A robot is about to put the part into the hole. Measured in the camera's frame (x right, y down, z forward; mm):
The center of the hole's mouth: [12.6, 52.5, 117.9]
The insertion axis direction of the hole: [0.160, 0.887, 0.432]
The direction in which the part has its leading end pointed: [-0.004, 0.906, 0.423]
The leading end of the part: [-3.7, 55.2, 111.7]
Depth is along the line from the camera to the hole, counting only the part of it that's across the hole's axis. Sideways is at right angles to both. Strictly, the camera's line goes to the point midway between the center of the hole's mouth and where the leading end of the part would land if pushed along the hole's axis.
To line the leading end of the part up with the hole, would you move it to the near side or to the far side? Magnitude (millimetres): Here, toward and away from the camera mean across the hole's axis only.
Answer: Far side, 4.4 mm

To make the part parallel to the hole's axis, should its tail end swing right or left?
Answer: Left

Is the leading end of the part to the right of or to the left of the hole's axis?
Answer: Left
